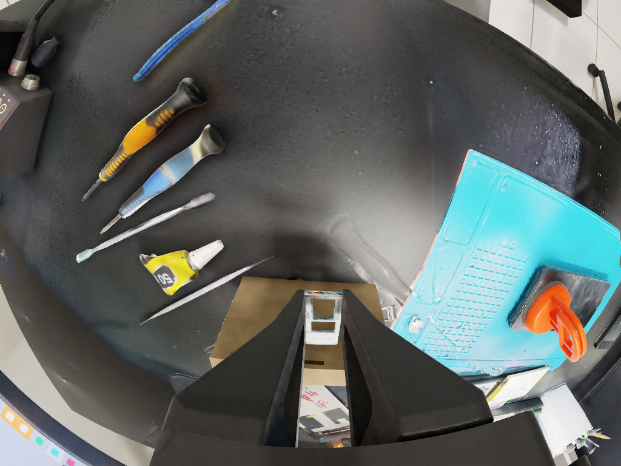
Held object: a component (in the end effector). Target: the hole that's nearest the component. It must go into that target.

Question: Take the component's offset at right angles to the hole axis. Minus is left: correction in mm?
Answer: -6.3 mm

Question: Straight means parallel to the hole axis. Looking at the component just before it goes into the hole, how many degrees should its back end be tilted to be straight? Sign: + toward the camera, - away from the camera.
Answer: -9°
